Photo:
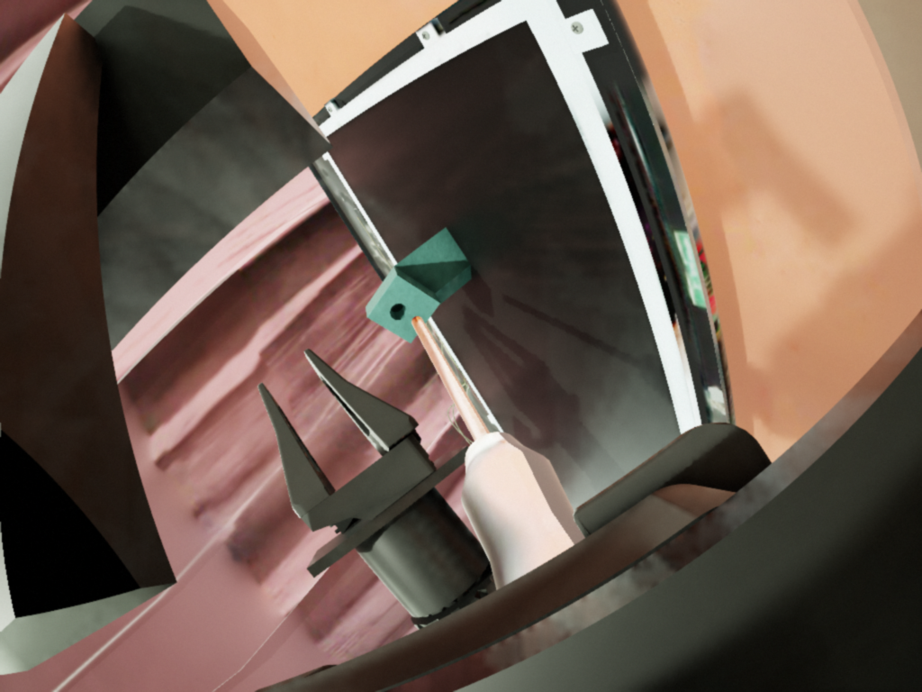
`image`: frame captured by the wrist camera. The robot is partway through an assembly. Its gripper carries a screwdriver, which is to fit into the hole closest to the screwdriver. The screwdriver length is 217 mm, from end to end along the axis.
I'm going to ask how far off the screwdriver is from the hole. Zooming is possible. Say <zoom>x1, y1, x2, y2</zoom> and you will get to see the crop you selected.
<zoom>350, 270, 450, 370</zoom>
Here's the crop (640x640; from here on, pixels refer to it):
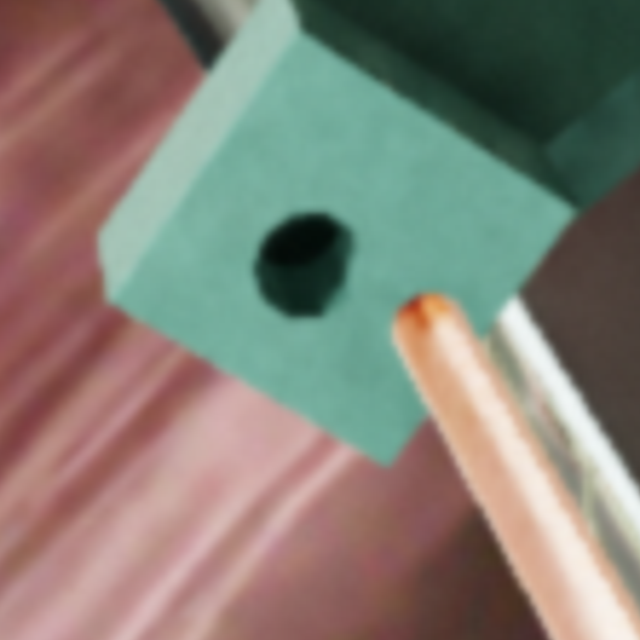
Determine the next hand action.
Swing the screwdriver's back end 6° to the near side, pivoting on its leading end. Shift the screwdriver 7.5 mm left. Then slide it straight in.
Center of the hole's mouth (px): [308, 265]
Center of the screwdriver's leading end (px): [427, 326]
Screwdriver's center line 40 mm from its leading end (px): [548, 573]
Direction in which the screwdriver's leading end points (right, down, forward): [-0.29, -0.47, 0.83]
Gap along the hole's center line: 21.7 mm
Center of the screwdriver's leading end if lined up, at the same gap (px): [339, 356]
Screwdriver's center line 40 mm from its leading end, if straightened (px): [516, 531]
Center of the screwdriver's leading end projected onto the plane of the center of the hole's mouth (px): [390, 238]
